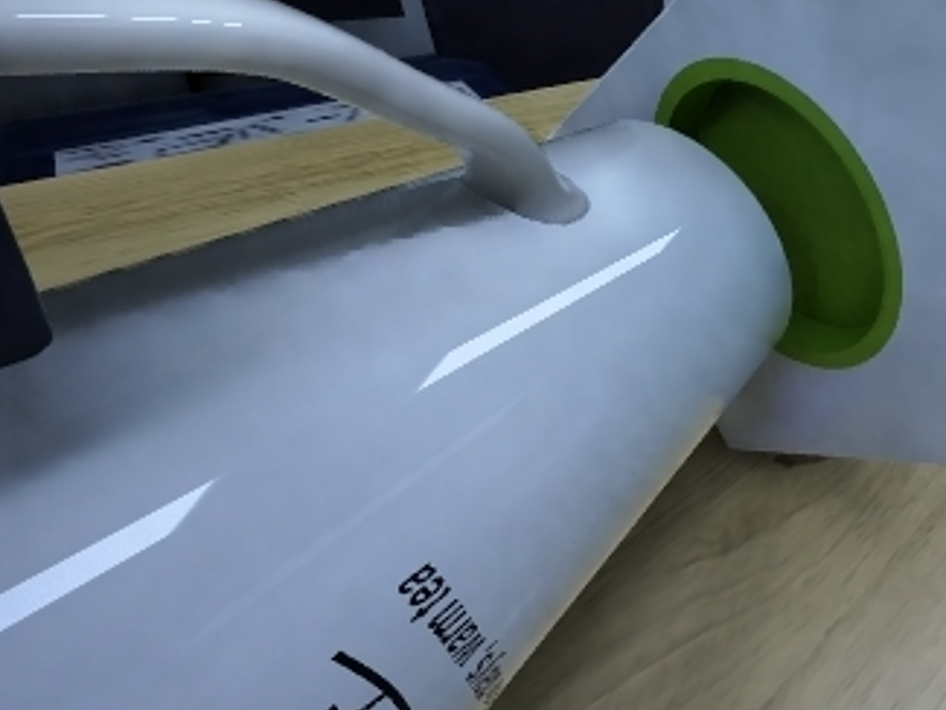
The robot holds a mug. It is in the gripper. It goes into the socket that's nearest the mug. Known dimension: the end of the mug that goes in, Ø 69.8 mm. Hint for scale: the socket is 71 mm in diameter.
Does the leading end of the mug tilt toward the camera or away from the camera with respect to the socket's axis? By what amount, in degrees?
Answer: Away, 8°

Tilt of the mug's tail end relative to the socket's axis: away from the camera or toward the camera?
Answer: Toward

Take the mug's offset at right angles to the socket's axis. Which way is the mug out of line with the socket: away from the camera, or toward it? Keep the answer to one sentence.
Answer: It is out of line away from the camera.

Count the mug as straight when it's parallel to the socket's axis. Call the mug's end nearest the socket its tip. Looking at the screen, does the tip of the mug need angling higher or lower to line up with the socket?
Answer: Lower

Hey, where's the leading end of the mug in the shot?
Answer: [681, 247]

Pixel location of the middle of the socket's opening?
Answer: [762, 226]

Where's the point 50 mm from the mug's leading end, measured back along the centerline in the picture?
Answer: [476, 387]

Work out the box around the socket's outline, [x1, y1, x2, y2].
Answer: [664, 80, 883, 352]

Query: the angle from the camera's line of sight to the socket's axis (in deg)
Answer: 57°

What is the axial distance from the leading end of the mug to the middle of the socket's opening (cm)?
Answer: 0.84 cm

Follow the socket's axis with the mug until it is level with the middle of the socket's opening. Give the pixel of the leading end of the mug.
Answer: [708, 232]

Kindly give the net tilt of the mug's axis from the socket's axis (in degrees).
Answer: 10°
